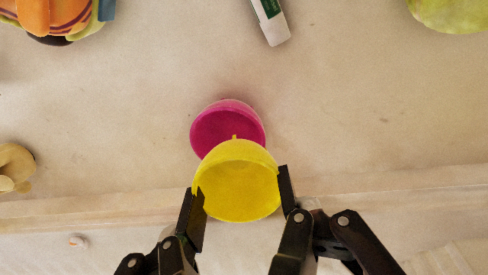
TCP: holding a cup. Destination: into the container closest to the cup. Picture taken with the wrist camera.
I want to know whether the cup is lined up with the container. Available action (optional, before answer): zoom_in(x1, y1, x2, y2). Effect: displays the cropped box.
zoom_in(130, 50, 320, 240)
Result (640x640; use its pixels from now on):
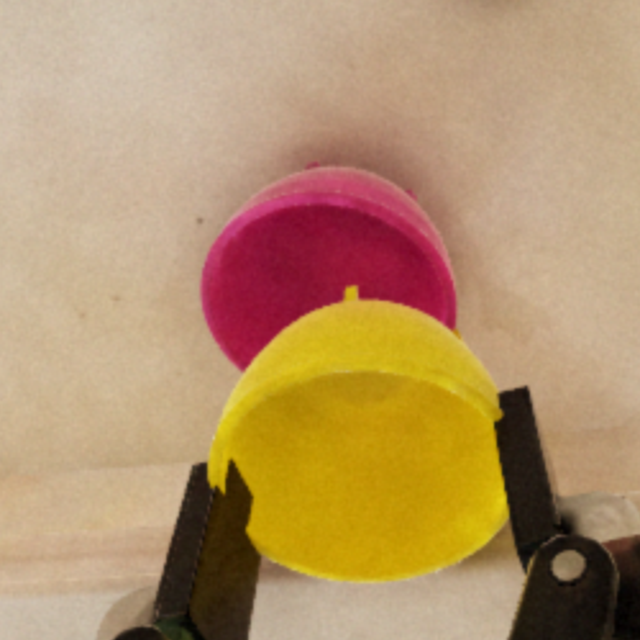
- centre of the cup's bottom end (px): [367, 368]
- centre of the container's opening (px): [327, 310]
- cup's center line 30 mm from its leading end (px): [366, 467]
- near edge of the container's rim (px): [345, 206]
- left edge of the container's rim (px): [209, 287]
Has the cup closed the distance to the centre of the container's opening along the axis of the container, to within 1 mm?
no
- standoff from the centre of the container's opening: 10.2 mm
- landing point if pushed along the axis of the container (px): [372, 340]
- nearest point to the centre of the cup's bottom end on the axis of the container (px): [320, 337]
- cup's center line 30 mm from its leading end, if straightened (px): [352, 466]
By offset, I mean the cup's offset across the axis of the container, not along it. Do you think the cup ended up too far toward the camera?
No
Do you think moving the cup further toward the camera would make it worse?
No
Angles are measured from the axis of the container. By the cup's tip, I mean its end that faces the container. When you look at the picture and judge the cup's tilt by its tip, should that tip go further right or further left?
The tip should go further right.
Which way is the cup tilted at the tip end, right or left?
Left
